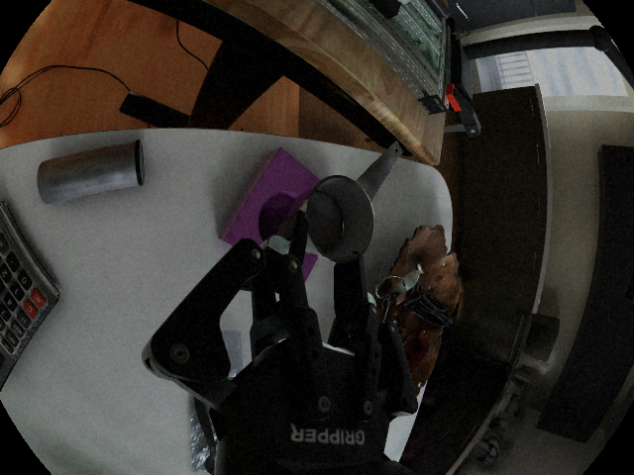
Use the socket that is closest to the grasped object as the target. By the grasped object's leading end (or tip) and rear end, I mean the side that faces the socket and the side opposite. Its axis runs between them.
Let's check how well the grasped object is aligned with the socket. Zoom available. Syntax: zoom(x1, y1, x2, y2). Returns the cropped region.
zoom(210, 140, 350, 280)
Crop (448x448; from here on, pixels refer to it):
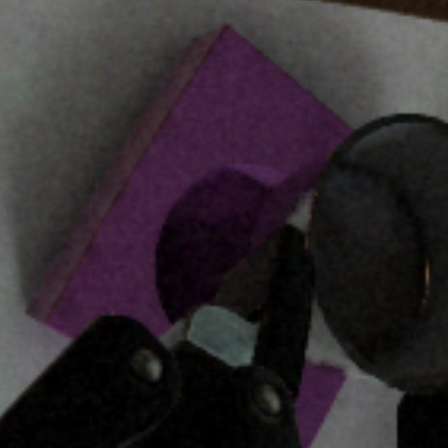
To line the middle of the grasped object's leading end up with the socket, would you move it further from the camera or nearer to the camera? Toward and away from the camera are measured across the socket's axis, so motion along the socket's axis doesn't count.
Nearer
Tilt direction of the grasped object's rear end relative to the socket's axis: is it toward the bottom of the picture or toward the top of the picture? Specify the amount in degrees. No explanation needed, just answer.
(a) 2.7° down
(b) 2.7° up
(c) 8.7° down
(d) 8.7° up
d
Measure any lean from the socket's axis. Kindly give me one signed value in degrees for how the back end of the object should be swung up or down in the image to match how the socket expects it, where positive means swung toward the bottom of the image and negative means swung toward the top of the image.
+8.7°
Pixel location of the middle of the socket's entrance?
[248, 264]
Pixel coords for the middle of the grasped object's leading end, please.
[343, 266]
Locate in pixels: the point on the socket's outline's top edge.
[260, 165]
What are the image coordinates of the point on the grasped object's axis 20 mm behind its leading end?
[397, 257]
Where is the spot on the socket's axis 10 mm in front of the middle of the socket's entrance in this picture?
[266, 266]
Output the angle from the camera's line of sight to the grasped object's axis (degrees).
33.7°
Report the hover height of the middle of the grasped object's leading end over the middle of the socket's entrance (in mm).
37 mm
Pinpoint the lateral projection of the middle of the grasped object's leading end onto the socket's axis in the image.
[327, 274]
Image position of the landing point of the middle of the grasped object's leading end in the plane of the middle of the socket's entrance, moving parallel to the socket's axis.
[262, 257]
